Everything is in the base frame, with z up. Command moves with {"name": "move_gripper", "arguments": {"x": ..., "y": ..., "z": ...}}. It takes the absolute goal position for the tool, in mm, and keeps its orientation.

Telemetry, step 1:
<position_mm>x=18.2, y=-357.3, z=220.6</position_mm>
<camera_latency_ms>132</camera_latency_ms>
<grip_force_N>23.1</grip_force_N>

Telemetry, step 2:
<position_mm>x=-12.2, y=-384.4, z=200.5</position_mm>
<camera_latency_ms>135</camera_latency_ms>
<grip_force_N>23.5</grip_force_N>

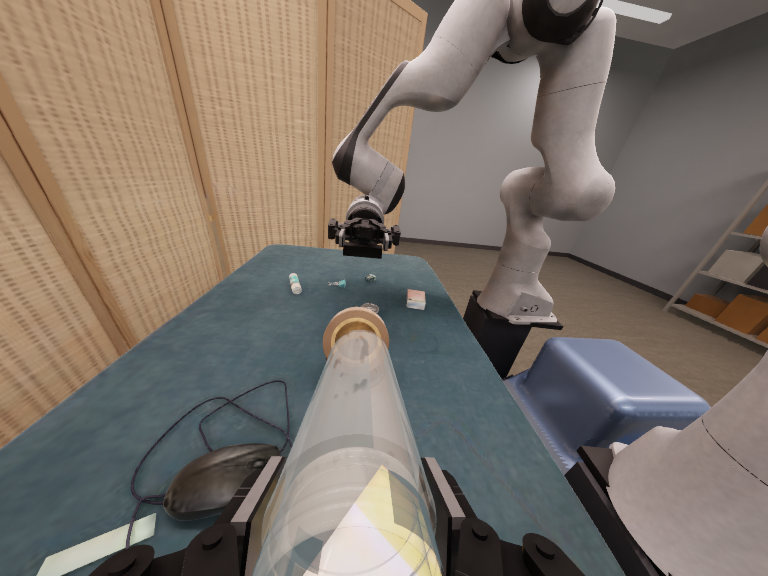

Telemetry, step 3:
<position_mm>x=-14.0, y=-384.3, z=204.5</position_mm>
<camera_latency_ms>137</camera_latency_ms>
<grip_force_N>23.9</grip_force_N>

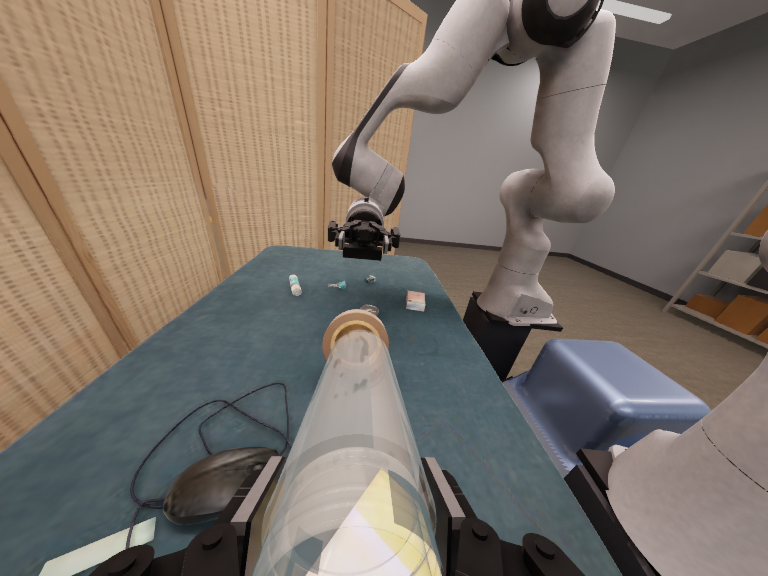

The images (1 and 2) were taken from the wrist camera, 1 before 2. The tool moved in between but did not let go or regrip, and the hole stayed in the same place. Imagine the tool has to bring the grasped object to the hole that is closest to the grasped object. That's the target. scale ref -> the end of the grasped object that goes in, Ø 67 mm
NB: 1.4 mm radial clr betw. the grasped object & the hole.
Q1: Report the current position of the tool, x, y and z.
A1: x=-14.0, y=-384.3, z=204.5
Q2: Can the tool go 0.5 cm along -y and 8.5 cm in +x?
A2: {"name": "move_gripper", "arguments": {"x": 71.0, "y": -389.3, "z": 204.5}}
